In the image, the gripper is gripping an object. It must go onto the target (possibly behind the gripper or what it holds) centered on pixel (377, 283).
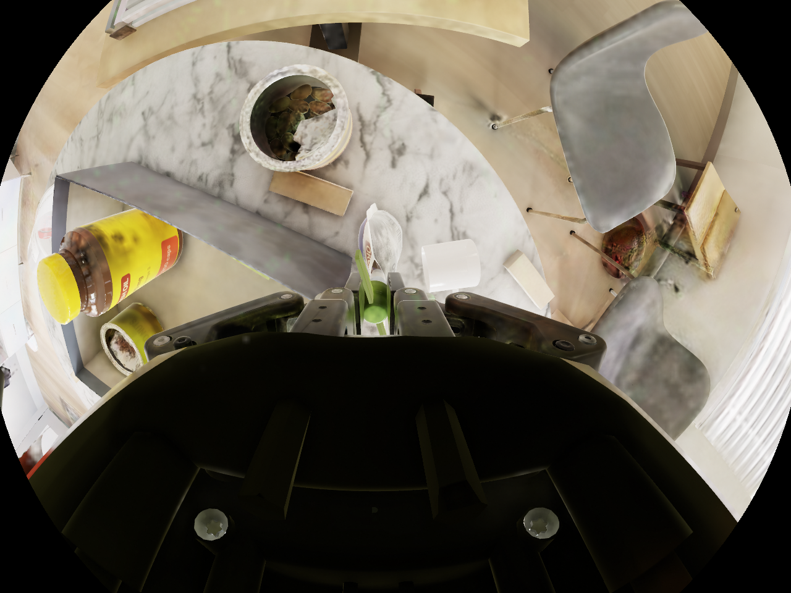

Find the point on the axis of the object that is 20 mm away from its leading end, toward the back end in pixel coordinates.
(374, 314)
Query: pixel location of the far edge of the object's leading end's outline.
(375, 304)
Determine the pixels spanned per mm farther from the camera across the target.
1.6
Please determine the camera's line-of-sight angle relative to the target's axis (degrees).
22.6°
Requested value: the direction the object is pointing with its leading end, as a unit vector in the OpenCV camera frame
[-0.04, -0.58, 0.82]
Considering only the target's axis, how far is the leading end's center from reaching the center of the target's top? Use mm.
11 mm
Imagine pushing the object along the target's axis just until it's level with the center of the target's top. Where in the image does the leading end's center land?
(374, 284)
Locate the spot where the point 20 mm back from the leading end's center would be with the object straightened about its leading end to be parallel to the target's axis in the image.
(375, 308)
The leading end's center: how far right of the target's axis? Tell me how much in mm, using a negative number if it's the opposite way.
-2
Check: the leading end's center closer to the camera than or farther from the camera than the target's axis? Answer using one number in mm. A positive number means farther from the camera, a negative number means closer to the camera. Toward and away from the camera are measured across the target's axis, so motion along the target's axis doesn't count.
0
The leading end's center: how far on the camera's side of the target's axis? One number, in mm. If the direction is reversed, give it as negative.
0
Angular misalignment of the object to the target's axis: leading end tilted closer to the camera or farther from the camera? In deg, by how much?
closer, 10.2°
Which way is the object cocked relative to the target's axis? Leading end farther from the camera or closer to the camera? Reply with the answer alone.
closer
